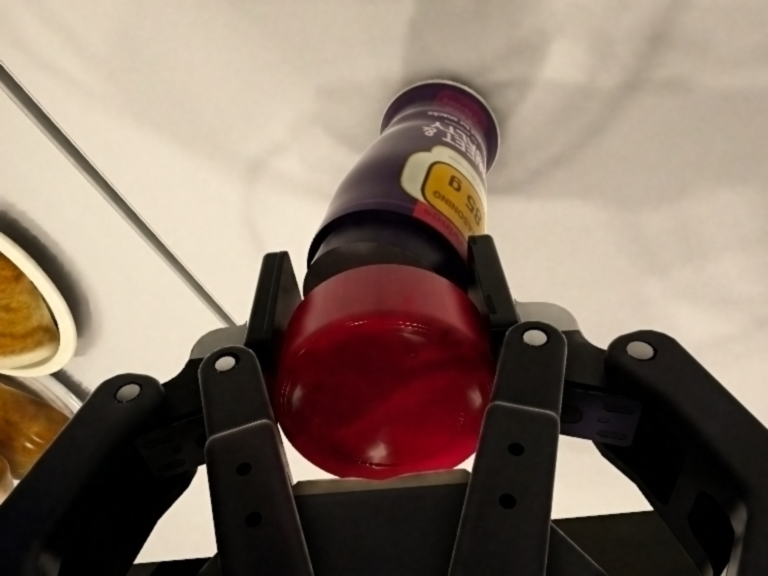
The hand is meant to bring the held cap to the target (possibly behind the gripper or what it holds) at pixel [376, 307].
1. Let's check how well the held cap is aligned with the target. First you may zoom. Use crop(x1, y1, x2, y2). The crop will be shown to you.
crop(260, 140, 660, 540)
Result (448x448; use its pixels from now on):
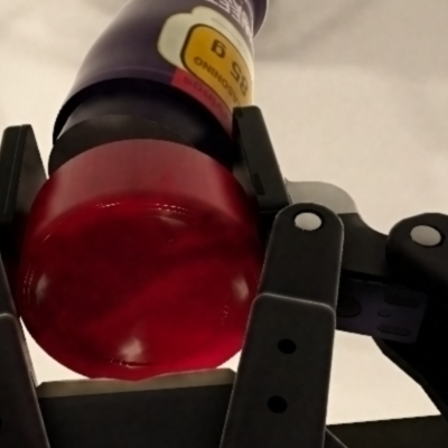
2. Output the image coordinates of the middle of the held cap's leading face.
(141, 238)
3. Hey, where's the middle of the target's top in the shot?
(130, 187)
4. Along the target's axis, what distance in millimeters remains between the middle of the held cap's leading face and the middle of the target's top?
16 mm
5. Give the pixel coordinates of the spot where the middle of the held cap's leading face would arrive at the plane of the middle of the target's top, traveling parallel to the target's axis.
(156, 192)
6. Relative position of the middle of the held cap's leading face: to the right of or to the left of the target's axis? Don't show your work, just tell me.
right
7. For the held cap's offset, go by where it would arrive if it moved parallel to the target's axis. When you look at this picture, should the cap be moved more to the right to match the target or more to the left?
left
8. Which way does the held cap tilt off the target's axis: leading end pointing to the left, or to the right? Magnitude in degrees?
11° left
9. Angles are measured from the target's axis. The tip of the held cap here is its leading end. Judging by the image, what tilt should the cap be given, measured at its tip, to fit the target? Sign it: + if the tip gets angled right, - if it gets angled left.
11°
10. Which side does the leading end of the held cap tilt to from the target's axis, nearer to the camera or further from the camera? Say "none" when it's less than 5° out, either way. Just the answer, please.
further
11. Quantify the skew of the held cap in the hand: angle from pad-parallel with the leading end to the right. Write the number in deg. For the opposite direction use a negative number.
0
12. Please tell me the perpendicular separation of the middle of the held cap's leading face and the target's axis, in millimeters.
6
